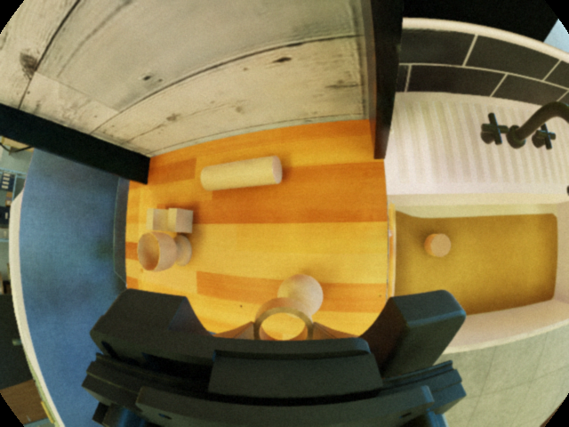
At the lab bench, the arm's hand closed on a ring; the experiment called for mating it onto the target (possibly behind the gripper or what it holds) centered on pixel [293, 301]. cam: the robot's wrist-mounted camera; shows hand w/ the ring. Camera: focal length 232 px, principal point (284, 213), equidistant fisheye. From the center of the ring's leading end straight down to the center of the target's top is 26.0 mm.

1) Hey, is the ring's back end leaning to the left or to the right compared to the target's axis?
right

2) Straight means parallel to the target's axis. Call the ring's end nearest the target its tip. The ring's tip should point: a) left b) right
b

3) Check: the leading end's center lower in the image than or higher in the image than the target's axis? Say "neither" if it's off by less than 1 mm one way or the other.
lower

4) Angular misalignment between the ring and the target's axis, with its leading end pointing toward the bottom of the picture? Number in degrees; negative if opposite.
-9
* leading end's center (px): (283, 322)
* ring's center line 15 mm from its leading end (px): (283, 333)
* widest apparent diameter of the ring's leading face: 57 px
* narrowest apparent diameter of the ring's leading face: 47 px
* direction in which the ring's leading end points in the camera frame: [-0.01, -0.06, 1.00]
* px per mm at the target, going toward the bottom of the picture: 1.1
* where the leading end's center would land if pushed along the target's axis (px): (293, 311)
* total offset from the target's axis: 8.7 mm
